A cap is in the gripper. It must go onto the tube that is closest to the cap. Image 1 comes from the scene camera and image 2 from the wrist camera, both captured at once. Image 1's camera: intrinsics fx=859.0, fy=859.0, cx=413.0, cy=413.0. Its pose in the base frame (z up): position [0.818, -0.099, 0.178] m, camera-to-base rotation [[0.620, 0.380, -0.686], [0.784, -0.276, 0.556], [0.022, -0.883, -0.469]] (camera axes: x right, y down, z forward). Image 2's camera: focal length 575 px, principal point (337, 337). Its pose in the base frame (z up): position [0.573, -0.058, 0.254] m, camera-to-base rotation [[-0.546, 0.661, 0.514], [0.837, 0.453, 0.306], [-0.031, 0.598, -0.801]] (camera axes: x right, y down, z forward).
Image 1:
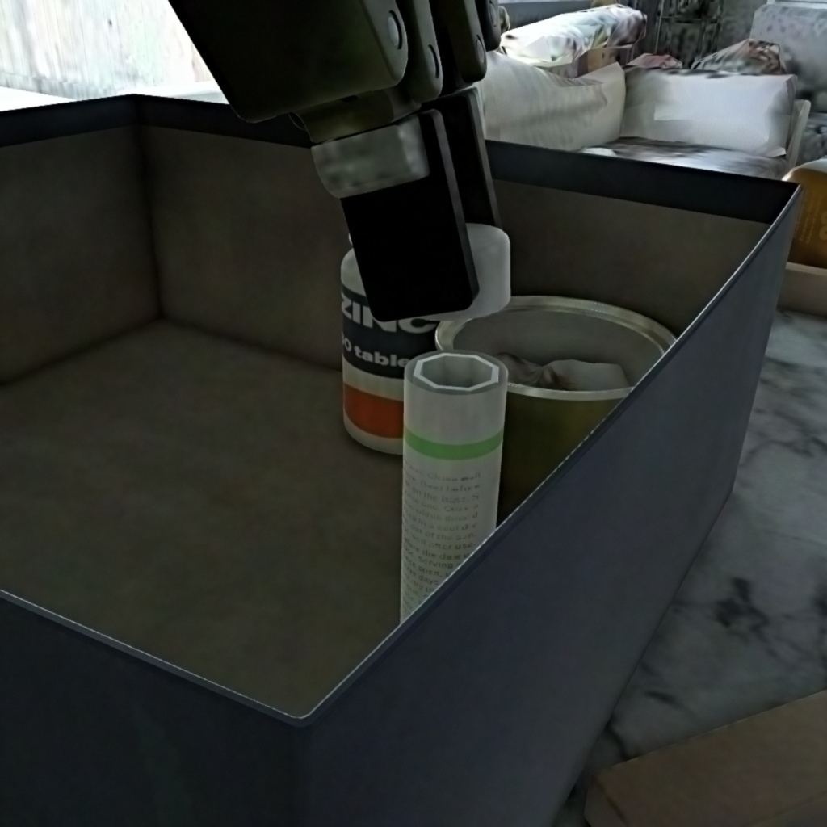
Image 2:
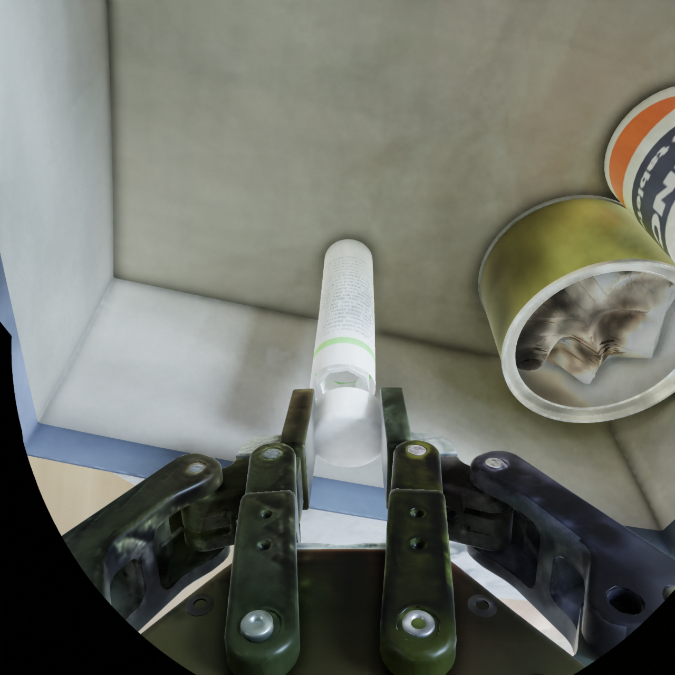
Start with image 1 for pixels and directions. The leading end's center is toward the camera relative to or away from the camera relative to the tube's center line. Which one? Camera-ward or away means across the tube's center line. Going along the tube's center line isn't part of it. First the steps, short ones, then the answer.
Image 1: leading end at (454, 300), tube at (456, 370)
Image 2: leading end at (348, 414), tube at (342, 388)
Let g be the gap along the axis, d the offset away from image 1's camera, and s the offset to the right in image 1
s ≈ -1.1 mm
In image 1 it looks 15.0 mm out along the axis: 0.91 g + 0.42 d = 15.0
In image 2 it looks 2.2 mm across the axis (right is positive): 0.96 d + 0.28 s = 2.2
Solving: g = 15.3 mm, d = 2.6 mm
Final answer: away
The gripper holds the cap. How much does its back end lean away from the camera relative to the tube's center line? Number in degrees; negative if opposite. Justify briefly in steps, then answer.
If it were straight, the cap would be seen about 70° from end-on
It's seen about 70° from end-on
Its back end leans 70 - 70 = 0°
Final answer: 0
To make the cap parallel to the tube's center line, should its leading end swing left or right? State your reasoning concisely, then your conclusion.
Leading end at (454, 300)
10 mm back along its center line: (452, 254)
If it were straight, that would be at (456, 255)
The difference has a component of 4.2 px left
At about 4.8 px/mm, that's 4.2 / 4.8 = 0.9 mm
Its back end leans asin(0.9 / 10) = 5° that way, so its leading end points right
Final answer: left
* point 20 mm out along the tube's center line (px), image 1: (460, 284)
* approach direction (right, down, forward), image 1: [-0.02, 0.88, 0.47]
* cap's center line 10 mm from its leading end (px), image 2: (347, 434)
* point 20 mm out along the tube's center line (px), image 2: (341, 428)
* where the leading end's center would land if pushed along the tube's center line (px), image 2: (349, 384)
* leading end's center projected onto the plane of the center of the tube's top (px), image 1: (451, 365)
